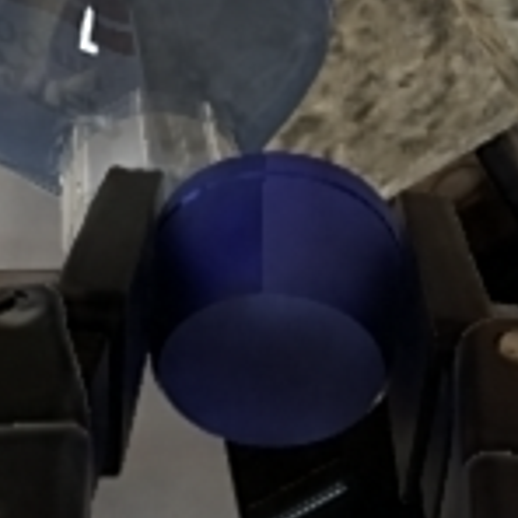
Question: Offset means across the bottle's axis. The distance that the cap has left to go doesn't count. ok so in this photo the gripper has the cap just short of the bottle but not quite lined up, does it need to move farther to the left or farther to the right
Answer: farther to the left
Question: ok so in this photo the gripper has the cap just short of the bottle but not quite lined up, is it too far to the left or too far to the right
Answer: too far to the right
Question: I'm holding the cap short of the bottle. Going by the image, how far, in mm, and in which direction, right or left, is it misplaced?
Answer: 14.5 mm, right
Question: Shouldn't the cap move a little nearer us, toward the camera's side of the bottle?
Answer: No
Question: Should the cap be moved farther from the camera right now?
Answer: Yes
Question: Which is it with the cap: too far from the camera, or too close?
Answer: Too close to the camera, 2.6 mm.
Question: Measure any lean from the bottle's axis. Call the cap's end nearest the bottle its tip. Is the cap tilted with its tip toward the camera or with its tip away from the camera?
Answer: It's tilted 3° with its tip away from the camera.
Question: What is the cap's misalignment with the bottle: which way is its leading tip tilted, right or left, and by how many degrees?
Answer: Right, 12 degrees
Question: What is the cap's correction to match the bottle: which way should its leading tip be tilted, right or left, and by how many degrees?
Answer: Left, 12 degrees
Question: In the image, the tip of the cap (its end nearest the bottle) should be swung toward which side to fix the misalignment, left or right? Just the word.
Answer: left
